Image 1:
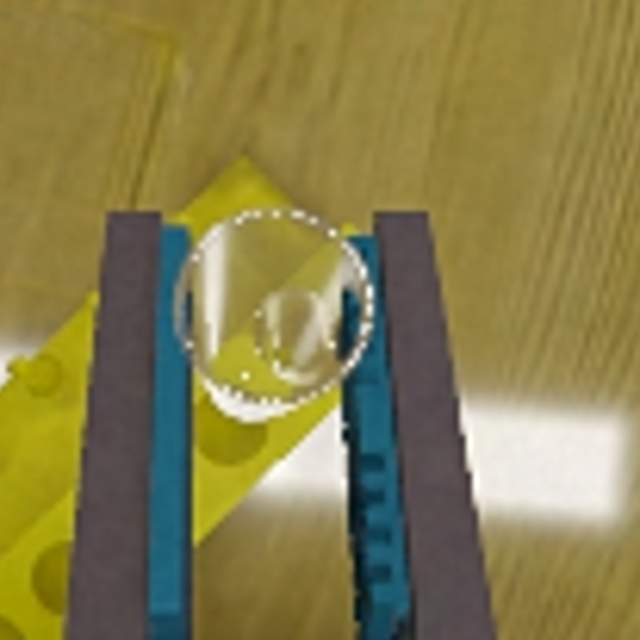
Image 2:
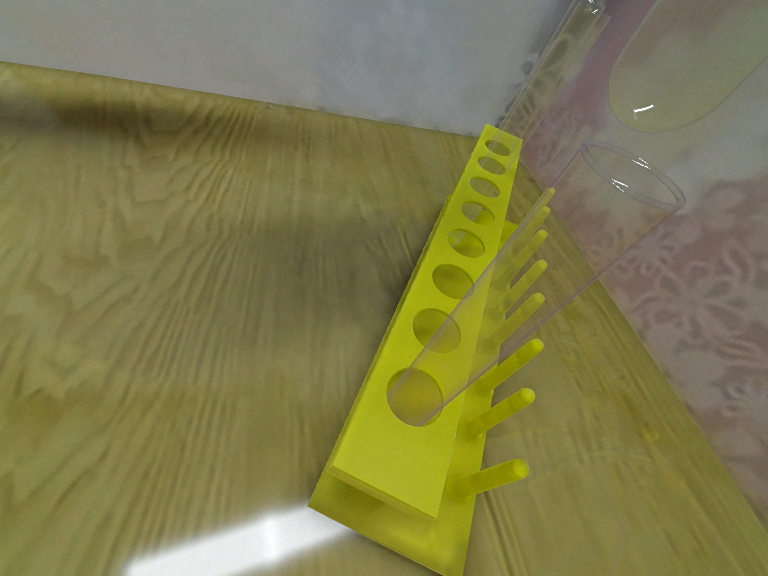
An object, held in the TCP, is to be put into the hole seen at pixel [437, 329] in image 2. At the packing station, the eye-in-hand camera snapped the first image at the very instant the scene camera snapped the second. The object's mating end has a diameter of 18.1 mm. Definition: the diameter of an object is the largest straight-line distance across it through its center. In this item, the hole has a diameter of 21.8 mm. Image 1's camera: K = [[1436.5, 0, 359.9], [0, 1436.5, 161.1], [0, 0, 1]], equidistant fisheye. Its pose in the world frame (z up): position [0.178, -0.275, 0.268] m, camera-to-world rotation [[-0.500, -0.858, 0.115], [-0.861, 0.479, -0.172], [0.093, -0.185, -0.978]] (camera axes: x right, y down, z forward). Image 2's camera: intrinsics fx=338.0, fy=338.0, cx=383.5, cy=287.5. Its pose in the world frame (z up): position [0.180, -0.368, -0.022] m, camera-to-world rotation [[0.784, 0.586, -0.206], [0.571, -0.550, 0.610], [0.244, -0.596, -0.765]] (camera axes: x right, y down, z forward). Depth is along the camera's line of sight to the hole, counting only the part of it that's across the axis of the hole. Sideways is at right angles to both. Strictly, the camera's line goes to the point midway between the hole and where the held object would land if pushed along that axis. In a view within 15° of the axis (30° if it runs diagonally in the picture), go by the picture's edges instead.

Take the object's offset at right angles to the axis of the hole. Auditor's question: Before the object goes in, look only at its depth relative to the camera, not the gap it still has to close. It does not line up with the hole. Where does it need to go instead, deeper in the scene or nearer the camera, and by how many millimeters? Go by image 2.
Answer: Deeper in the scene, 9.0 mm
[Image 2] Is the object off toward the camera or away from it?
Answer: toward
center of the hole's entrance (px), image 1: x=229, y=426
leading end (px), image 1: x=251, y=378
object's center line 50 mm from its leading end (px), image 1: x=254, y=367
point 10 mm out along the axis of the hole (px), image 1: x=229, y=426
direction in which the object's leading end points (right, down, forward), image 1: [-0.09, 0.19, 0.98]
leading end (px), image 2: x=628, y=126
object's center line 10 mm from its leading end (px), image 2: x=675, y=68
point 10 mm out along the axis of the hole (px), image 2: x=445, y=317
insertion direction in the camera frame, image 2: [-0.24, 0.60, 0.77]
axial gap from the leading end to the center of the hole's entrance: 96.5 mm
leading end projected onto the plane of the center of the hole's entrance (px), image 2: x=439, y=353
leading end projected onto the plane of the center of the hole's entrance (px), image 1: x=245, y=390
